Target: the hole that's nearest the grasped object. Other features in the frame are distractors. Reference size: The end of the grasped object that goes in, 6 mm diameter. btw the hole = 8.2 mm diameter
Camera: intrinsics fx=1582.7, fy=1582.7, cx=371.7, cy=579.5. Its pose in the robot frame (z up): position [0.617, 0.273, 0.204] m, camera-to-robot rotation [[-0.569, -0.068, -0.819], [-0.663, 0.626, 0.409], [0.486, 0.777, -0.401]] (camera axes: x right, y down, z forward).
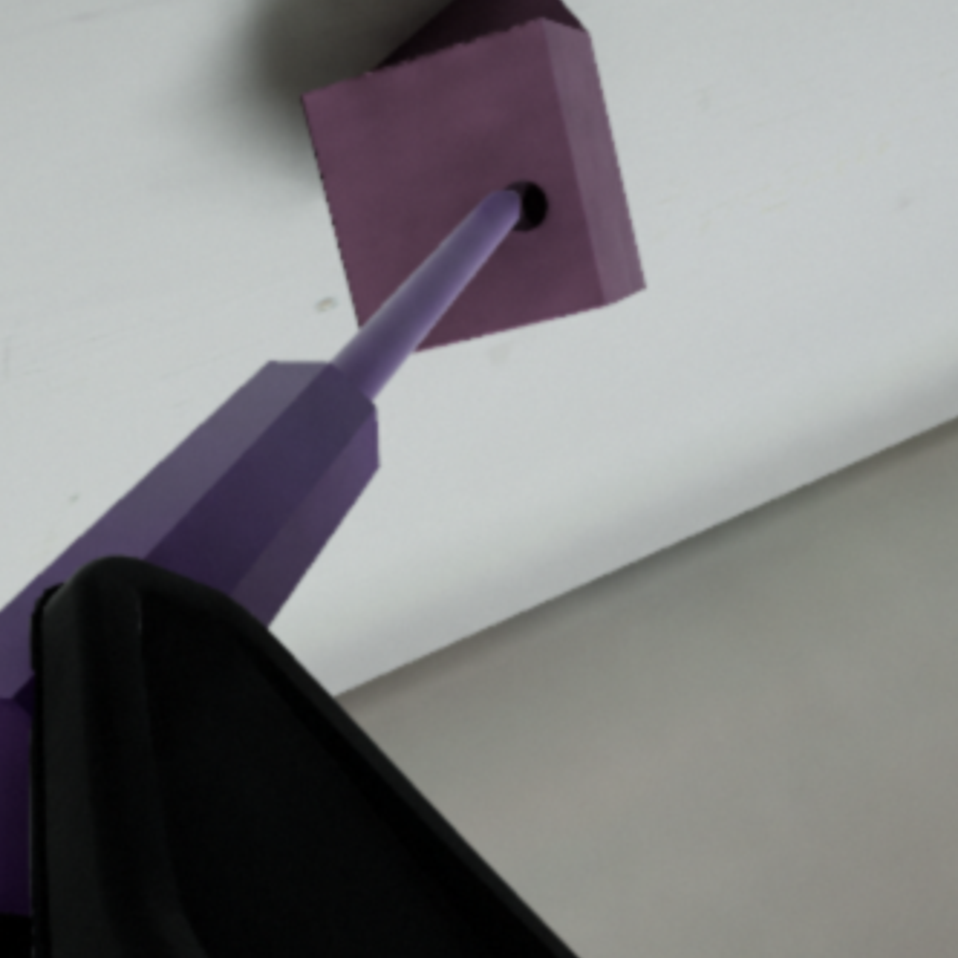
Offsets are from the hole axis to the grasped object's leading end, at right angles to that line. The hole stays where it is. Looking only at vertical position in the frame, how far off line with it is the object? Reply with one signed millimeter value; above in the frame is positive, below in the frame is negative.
+1.8 mm

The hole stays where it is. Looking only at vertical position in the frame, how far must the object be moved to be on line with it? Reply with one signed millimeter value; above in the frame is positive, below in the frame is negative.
-1.8 mm

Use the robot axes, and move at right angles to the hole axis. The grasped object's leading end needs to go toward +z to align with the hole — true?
yes

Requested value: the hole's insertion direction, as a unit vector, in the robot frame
[-0.92, 0.00, -0.40]

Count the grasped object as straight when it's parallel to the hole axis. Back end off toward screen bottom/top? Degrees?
Toward screen bottom, 8.7°

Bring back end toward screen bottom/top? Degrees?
Toward screen top, 8.7°

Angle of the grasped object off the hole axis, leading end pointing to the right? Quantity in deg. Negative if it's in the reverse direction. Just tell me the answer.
-5.3

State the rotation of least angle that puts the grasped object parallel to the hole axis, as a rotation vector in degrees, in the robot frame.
[1, 10, -2]

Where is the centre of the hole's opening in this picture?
(522, 206)

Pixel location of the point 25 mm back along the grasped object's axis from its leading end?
(486, 226)

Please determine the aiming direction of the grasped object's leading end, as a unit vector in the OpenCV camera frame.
[0.24, -0.40, 0.89]

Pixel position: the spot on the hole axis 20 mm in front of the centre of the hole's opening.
(490, 210)

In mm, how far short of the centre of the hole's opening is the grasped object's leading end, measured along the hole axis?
Hard to tell when looking along the axis: about 0 to 24 mm. A side view would help.

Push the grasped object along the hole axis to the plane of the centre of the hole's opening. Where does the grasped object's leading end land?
(518, 194)

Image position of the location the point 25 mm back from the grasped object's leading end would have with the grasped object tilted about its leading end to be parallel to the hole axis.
(470, 199)
